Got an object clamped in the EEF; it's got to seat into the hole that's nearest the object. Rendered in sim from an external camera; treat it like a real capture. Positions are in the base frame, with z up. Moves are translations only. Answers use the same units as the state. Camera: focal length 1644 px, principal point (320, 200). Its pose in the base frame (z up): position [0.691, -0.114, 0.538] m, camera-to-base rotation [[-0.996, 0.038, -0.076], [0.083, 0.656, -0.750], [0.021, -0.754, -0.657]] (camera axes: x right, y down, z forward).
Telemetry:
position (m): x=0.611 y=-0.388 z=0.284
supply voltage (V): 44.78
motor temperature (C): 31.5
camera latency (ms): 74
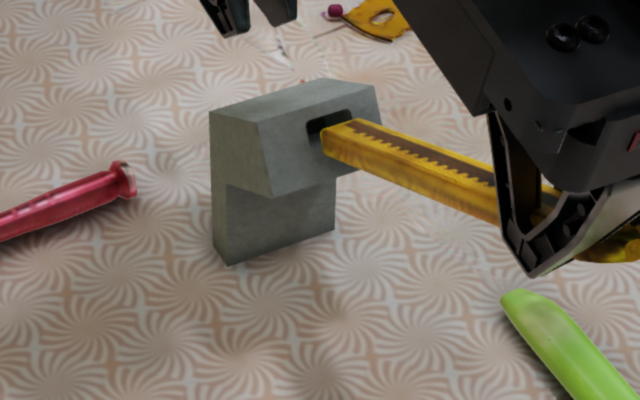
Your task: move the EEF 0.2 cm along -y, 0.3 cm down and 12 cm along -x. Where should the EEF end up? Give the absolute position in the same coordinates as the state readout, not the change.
x=0.491 y=-0.390 z=0.281
